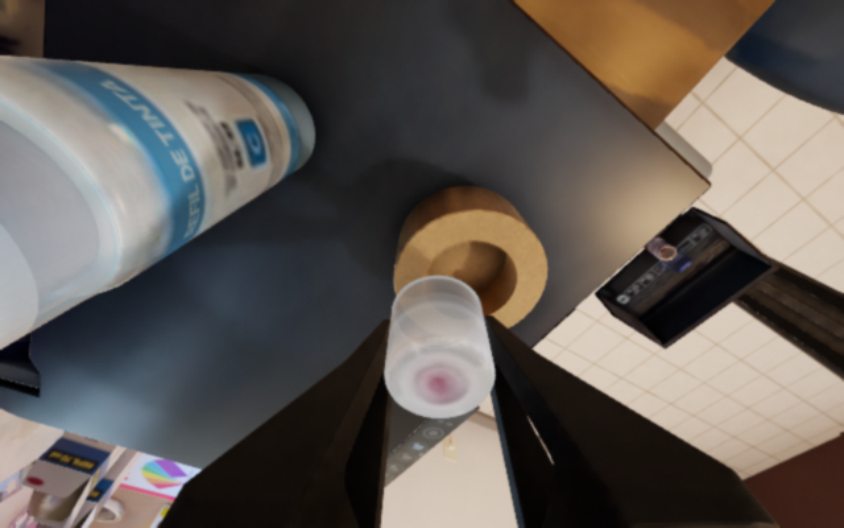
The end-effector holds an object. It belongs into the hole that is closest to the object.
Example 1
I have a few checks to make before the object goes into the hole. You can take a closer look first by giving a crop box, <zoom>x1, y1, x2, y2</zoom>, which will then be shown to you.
<zoom>280, 180, 520, 420</zoom>
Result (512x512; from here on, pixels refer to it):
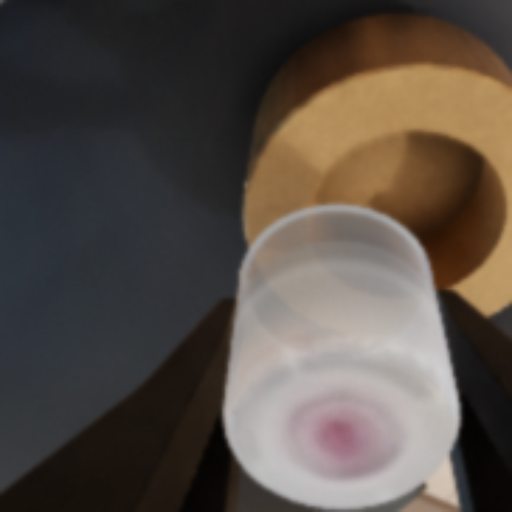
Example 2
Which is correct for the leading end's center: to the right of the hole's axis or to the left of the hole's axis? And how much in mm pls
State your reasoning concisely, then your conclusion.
Leading end at [335, 288], hole at [406, 220]
Gap along the axis ≈ 13.4 mm
Pushed straight in, it lands at [332, 245]
Its miss has a component of 76.4 px to the left
Scale that way ≈ 5.02 px/mm
Offset = 76.4 / 5.02 = 15.2 mm
So: Left, 15.2 mm
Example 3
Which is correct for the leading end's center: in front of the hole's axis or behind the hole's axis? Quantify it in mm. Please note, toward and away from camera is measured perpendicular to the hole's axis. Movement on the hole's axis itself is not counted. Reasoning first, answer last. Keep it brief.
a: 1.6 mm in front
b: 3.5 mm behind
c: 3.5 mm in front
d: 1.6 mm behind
Leading end at [335, 288], hole at [406, 220]
Gap along the axis ≈ 13.4 mm
Pushed straight in, it lands at [332, 245]
Its miss has a component of 14.4 px away from the viewer
Scale that way ≈ 4.12 px/mm
Offset = 14.4 / 4.12 = 3.5 mm
So: b
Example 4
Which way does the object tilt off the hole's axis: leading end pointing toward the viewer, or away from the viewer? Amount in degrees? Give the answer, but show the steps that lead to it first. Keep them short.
If it were straight, the object would be seen about 39° from end-on
It's seen about 35° from end-on
Its back end leans 39 - 35 = 4° toward the viewer, so its leading end points away from the viewer
So: Away, 4°
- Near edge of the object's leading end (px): [320, 204]
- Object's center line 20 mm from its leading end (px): [338, 362]
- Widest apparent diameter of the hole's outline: 201 px
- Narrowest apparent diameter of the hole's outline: 166 px
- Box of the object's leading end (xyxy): [239, 203, 431, 362]
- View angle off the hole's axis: 34°
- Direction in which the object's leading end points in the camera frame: [0.02, -0.44, 0.90]
